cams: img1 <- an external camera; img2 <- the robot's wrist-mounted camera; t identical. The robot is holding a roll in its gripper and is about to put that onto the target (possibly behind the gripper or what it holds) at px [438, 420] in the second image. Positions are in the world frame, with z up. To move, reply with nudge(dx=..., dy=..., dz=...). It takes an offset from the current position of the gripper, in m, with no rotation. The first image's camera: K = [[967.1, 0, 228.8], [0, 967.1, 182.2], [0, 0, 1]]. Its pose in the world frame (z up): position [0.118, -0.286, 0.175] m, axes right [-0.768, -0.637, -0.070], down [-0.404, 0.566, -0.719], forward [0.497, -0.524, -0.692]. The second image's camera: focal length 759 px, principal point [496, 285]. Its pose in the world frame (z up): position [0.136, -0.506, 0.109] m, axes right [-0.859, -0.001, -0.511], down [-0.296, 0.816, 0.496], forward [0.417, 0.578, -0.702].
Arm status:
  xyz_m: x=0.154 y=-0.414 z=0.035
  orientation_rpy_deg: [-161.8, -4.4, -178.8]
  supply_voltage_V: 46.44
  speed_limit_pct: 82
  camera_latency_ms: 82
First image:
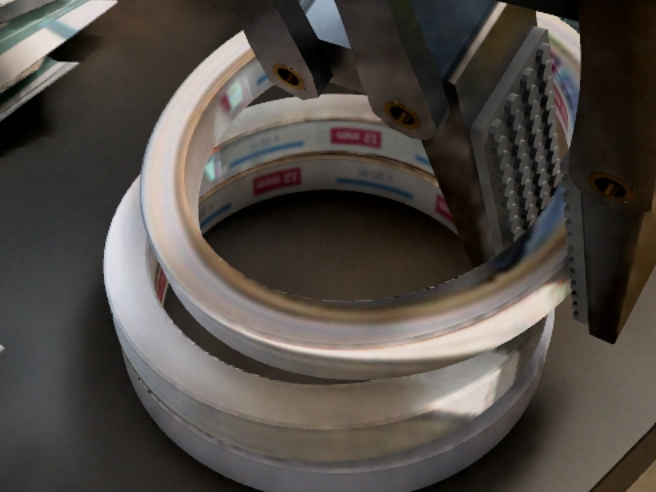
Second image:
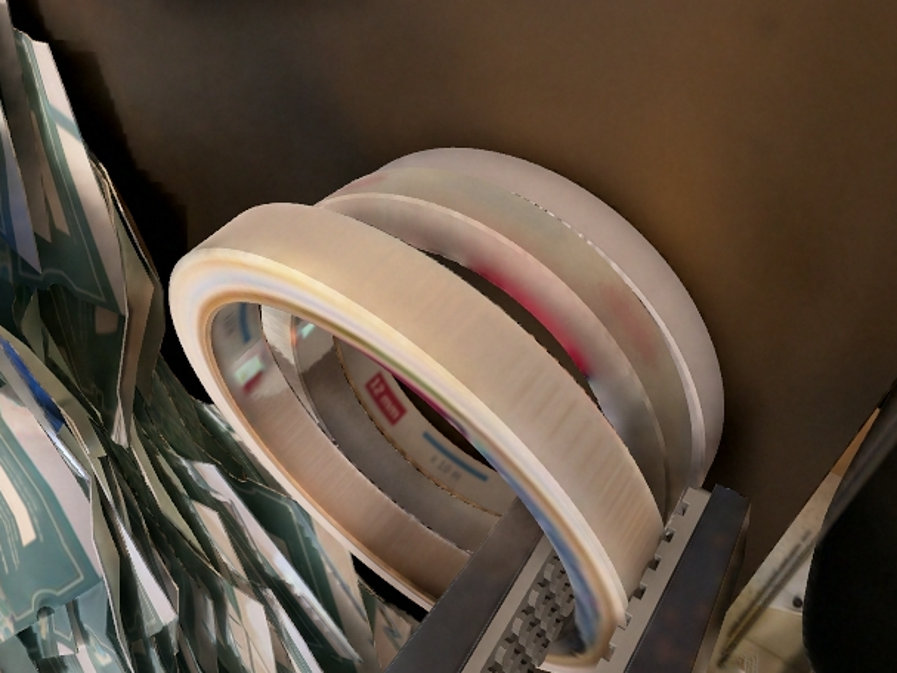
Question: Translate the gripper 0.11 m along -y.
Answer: nudge(dx=0.000, dy=-0.110, dz=0.000)
